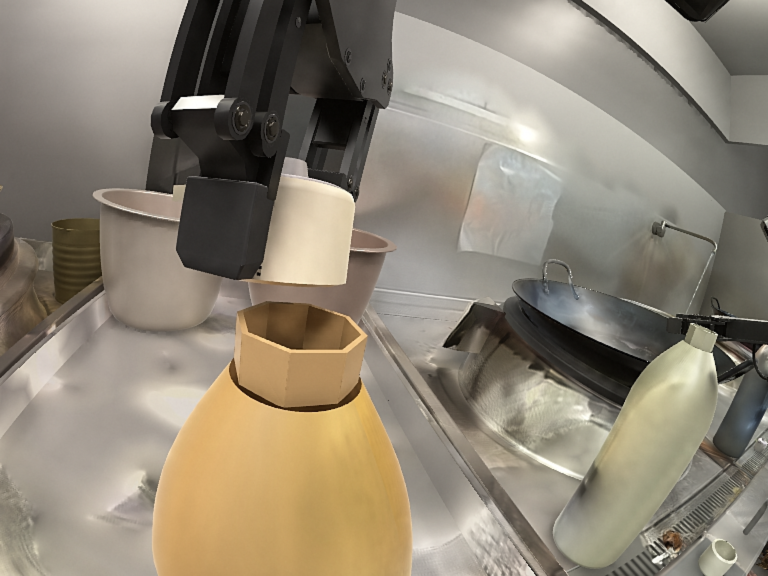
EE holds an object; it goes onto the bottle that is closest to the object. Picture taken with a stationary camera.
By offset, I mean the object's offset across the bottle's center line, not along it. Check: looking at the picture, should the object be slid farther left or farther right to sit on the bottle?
Farther right

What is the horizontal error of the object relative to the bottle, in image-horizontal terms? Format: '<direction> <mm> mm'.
left 8.0 mm

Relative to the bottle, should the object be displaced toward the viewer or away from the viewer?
Toward the viewer

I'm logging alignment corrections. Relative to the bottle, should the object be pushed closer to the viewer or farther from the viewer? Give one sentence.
It should be pushed closer to the viewer.

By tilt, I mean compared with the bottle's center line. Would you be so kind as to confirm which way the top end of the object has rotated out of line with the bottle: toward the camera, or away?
Away

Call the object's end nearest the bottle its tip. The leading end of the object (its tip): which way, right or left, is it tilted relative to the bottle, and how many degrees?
Right, 2°

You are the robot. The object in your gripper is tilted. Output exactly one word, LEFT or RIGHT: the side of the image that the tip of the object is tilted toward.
RIGHT

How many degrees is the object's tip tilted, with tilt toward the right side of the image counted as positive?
2°
